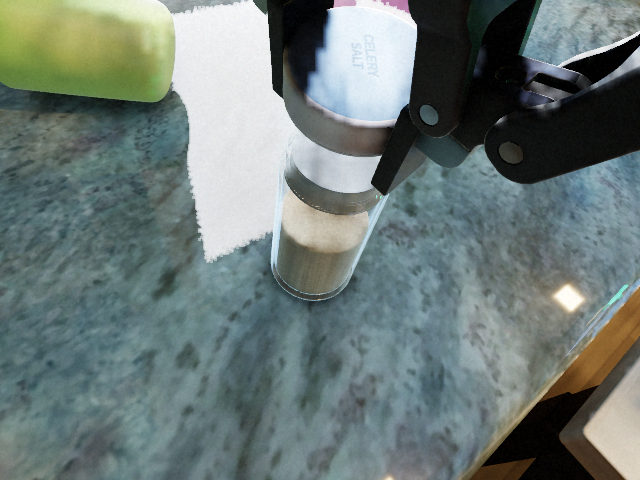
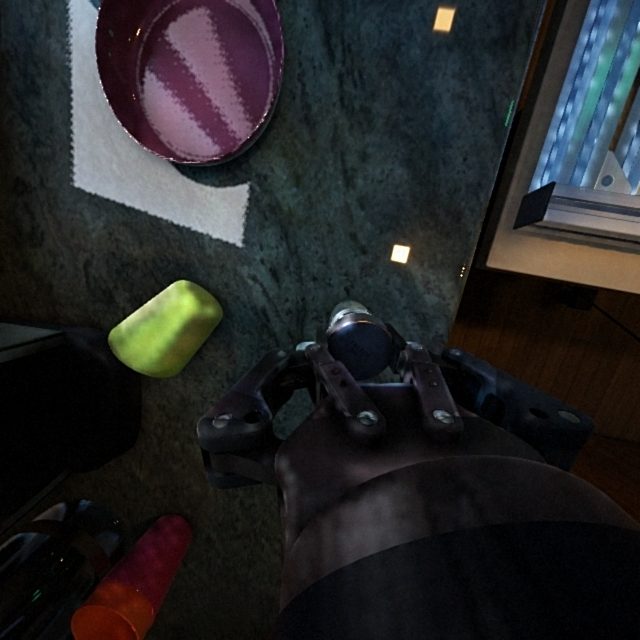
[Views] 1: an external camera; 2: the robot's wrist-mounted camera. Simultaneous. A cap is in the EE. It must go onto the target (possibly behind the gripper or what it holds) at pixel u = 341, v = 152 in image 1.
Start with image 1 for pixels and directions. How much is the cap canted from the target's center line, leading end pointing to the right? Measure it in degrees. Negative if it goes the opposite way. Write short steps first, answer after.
Leading end at (356, 97)
10 mm back along its center line: (362, 72)
If it were straight, that would be at (363, 68)
The difference has a component of 0.5 px to the left
At about 3.43 px/mm, that's 0.5 / 3.43 = 0.1 mm
Its tail end leans asin(0.1 / 10) = 1° that way, so its leading end points to the right
Answer: 1
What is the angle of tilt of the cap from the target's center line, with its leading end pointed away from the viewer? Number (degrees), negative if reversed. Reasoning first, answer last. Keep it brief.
If it were straight, the cap would be seen about 56° from end-on
It's seen about 44° from end-on
Its tail end leans 56 - 44 = 12° toward the viewer, so its leading end points away from the viewer
Answer: 12
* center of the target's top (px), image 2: (353, 334)
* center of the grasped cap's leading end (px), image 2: (356, 342)
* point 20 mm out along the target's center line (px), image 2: (355, 340)
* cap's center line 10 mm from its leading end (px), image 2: (358, 349)
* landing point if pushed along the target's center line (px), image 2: (353, 334)
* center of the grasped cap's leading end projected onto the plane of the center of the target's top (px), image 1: (341, 153)
